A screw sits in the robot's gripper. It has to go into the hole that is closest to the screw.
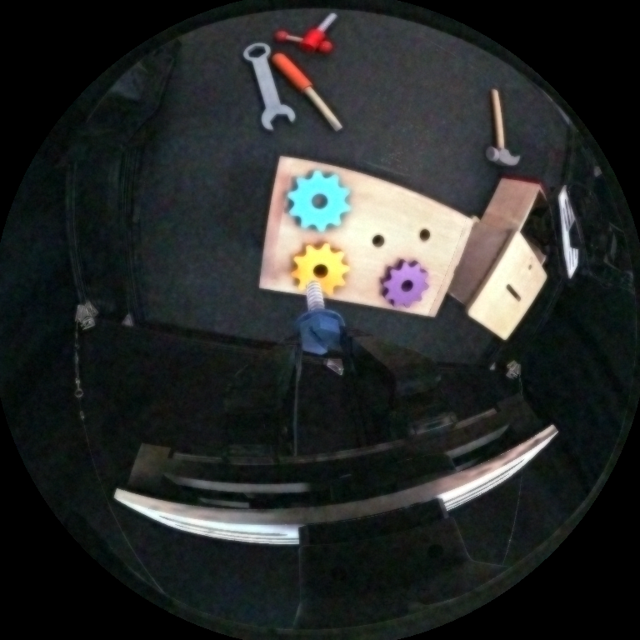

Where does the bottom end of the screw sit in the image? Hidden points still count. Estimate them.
(312,285)

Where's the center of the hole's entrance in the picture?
(320,271)

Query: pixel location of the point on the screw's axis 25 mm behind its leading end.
(315,305)

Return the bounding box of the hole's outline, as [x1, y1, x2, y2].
[313, 264, 327, 278]

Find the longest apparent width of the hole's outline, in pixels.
15

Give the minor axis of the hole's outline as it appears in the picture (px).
14

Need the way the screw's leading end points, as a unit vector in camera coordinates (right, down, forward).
[-0.10, -0.72, 0.69]

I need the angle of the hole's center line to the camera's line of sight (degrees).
21

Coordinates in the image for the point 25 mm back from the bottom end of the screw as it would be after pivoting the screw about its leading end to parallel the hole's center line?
(314,299)

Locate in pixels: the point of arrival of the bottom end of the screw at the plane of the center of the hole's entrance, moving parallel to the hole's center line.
(311,274)

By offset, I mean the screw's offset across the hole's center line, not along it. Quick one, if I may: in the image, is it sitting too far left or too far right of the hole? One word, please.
left

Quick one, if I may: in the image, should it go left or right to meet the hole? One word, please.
right

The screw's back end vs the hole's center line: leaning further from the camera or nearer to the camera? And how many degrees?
14° further

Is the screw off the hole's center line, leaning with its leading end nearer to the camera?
Yes

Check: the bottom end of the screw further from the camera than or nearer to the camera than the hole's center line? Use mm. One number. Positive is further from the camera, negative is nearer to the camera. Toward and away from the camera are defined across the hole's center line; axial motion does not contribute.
1
